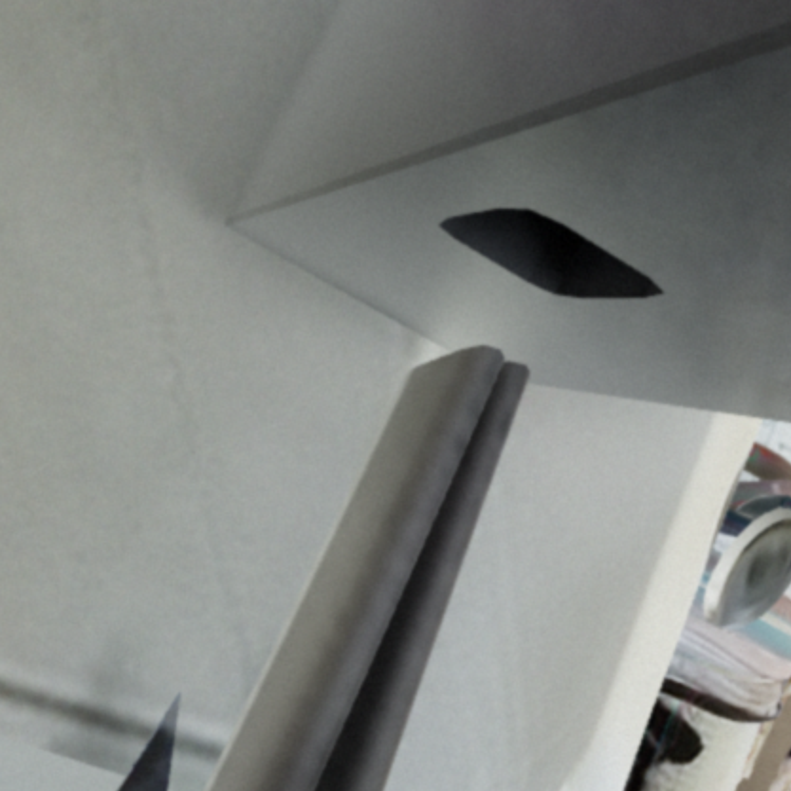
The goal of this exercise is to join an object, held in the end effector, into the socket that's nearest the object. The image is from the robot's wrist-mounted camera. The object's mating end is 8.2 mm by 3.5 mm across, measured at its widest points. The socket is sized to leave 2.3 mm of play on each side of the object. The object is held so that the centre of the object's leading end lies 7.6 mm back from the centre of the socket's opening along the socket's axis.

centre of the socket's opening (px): (543, 256)
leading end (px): (464, 373)
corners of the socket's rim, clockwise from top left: (425, 221), (528, 202), (681, 297), (555, 298)
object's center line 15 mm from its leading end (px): (316, 728)
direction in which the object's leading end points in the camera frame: [0.37, -0.88, 0.28]
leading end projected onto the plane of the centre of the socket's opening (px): (547, 206)
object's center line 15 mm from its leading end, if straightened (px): (295, 712)
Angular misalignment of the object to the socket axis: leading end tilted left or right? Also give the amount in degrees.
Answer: left, 4°
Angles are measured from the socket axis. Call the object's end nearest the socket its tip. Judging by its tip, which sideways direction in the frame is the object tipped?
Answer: Left
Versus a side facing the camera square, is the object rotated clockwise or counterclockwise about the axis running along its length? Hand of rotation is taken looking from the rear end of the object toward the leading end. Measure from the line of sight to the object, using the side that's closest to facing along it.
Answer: clockwise
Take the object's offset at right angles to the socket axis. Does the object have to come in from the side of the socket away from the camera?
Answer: No
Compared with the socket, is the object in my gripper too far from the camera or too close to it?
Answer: It's too close to the camera.
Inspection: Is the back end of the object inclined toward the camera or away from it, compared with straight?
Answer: The back end is inclined 13° toward the camera.
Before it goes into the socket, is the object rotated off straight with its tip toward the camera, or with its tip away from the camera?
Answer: It's rotated with its tip away from the camera.
